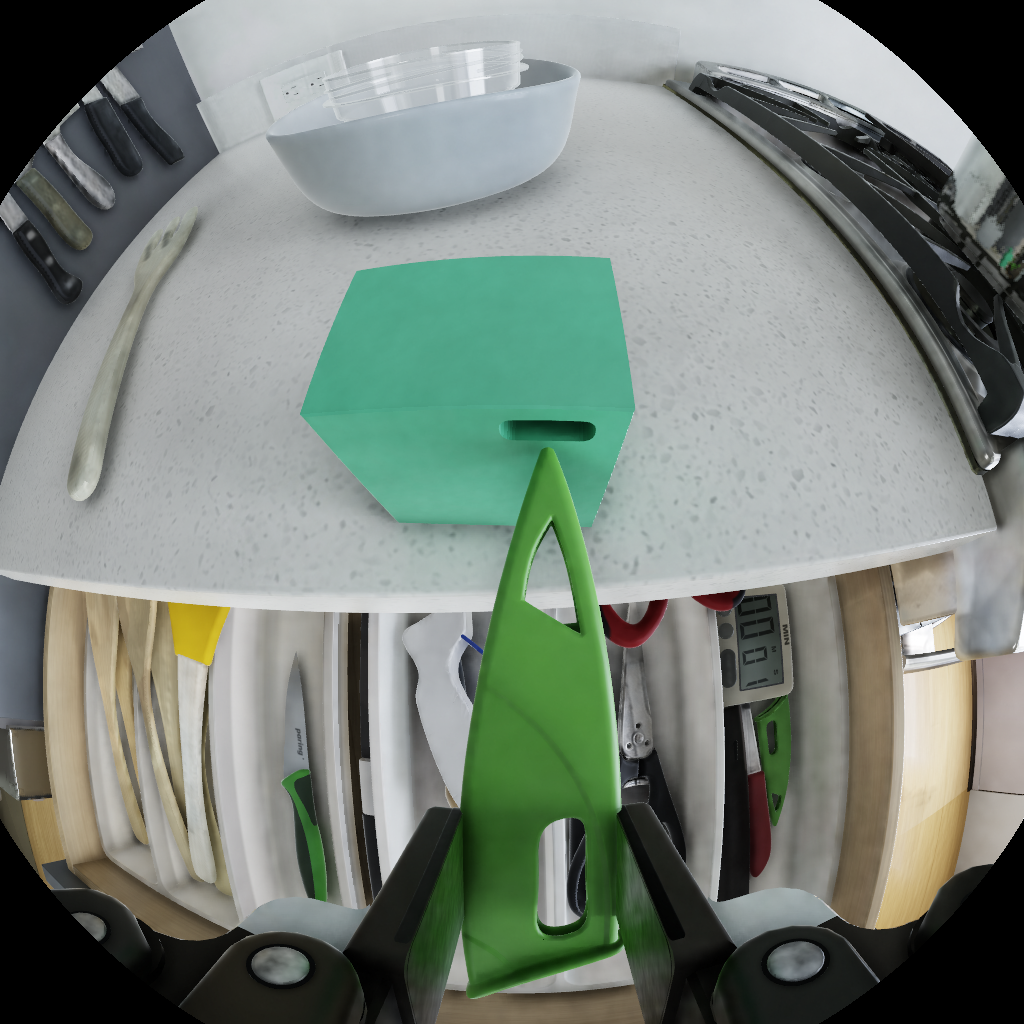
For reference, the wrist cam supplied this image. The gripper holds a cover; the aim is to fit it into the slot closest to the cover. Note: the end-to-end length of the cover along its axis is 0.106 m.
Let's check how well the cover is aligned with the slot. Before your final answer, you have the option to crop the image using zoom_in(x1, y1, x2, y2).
zoom_in(340, 310, 810, 780)
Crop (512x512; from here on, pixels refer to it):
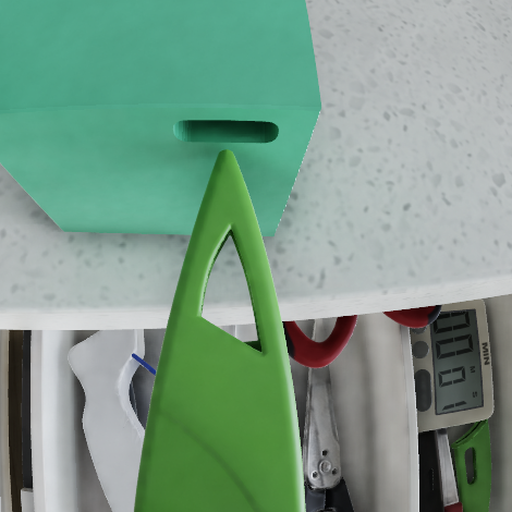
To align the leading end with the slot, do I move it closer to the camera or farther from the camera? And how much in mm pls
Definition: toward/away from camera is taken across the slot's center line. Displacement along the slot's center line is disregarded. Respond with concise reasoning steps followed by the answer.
Leading end at x=226, y=155, slot at x=226, y=131
Gap along the axis ≈ 1.3 mm
Pushed straight in, it lands at x=226, y=148
Its miss has a component of 16.3 px farther from the camera
Scale that way ≈ 3.29 px/mm
Offset = 16.3 / 3.29 = 5.0 mm
So: Closer, 5.0 mm
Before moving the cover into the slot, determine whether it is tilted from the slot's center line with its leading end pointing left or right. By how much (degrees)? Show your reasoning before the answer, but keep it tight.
Leading end at x=226, y=155
50 mm back along its center line: x=214, y=488
If it were straight, that would be at x=216, y=493
The difference has a component of 2.8 px left
At about 7.28 px/mm, that's 2.8 / 7.28 = 0.4 mm
Its rear end leans asin(0.4 / 50) = 0° that way
So: 0°
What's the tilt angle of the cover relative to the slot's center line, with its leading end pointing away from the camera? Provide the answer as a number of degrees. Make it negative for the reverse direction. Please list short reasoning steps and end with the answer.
Leading end at x=226, y=155
50 mm back along its center line: x=214, y=488
If it were straight, that would be at x=216, y=493
The difference has a component of 4.7 px farther from the camera
At about 1.7 px/mm, that's 4.7 / 1.7 = 2.8 mm
Its rear end leans asin(2.8 / 50) = 3° that way, so its leading end points closer to the camera
So: -3
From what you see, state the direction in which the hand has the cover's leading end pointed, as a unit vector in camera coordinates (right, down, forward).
[0.05, -0.96, 0.29]
